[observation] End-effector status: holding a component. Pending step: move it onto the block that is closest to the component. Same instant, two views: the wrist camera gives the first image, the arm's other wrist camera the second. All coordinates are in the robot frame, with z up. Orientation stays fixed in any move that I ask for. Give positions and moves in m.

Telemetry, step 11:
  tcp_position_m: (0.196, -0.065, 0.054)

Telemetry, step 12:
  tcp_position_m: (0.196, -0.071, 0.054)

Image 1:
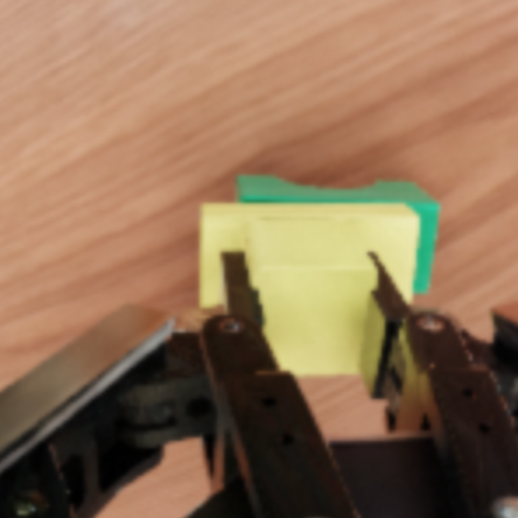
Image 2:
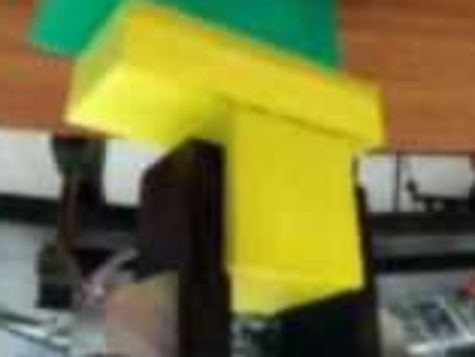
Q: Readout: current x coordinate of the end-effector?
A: 0.196 m

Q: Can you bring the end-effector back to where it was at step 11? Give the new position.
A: (0.196, -0.065, 0.054)
